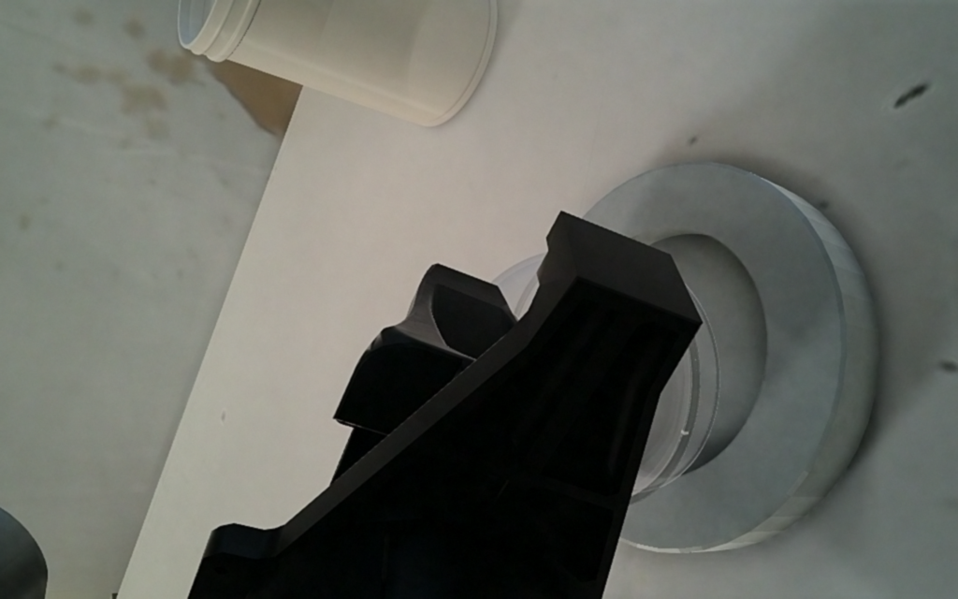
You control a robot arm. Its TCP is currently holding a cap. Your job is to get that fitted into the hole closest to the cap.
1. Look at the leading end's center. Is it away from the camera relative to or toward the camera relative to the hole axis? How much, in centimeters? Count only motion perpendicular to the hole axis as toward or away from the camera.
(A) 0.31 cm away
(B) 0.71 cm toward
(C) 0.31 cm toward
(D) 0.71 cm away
D
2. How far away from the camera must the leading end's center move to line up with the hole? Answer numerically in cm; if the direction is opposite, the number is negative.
-0.71
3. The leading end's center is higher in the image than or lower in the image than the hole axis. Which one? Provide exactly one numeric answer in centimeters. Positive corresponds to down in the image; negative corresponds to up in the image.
0.97
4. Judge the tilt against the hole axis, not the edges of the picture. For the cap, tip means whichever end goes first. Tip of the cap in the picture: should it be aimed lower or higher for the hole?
lower
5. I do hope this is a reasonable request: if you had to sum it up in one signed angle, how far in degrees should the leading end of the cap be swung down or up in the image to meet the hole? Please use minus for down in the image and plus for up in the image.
-6°
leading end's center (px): (620, 372)
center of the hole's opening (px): (651, 349)
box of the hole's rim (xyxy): [564, 227, 767, 477]
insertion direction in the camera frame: [0.79, 0.16, 0.59]
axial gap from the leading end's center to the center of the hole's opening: 0.60 cm
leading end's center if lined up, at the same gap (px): (640, 347)
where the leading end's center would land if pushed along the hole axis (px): (631, 374)
